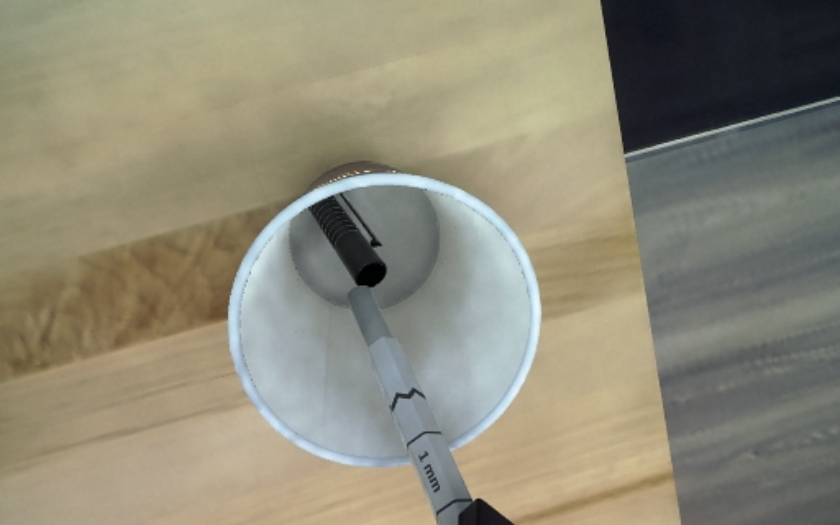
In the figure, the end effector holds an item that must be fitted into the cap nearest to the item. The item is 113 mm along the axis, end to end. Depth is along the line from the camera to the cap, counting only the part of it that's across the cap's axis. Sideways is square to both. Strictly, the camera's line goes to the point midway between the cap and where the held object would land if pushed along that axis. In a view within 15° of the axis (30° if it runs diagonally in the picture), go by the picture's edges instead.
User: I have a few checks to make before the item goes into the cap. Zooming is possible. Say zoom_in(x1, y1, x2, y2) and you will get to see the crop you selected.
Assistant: zoom_in(270, 210, 440, 380)
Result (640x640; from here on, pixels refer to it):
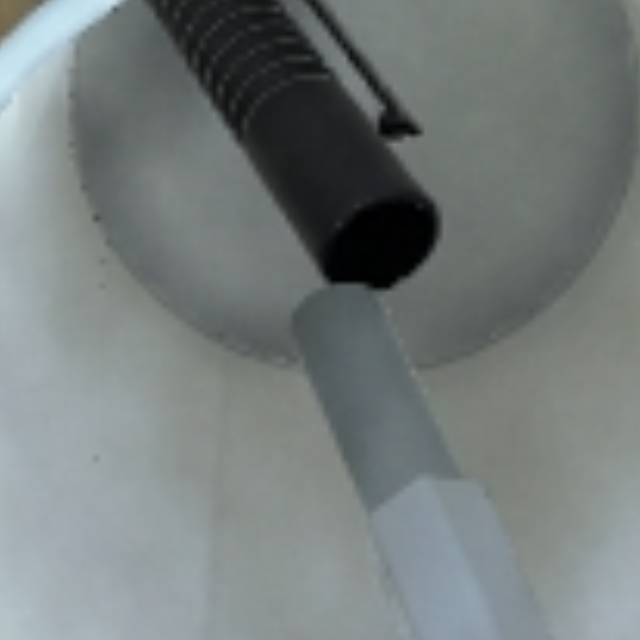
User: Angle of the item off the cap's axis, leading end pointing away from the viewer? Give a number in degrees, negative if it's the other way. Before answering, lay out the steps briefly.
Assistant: If it were straight, the item would be seen about 50° from end-on
It's seen about 44° from end-on
Its back end leans 50 - 44 = 6° toward the viewer, so its leading end points away from the viewer
Answer: 6
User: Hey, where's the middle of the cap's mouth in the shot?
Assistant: (382, 244)
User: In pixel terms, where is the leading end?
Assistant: (336, 320)
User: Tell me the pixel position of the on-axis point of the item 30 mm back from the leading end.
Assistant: (438, 550)
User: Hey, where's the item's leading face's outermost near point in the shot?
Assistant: (316, 290)
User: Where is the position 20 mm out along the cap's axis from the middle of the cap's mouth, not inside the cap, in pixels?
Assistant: (480, 384)
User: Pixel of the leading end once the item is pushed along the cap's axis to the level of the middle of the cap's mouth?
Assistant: (311, 282)
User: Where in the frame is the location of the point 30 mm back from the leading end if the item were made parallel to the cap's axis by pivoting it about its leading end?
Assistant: (487, 547)
